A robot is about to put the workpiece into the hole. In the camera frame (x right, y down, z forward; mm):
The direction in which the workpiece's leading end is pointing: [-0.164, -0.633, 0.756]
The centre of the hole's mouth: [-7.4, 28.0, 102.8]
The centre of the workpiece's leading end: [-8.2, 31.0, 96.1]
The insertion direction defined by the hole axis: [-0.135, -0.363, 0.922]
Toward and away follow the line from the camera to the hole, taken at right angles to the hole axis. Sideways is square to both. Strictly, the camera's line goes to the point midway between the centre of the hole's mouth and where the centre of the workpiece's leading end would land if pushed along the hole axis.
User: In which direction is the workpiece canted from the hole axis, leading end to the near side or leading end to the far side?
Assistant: near side
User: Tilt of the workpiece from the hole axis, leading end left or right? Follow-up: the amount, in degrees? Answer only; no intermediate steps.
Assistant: left, 1°
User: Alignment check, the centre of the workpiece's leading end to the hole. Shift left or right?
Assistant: right
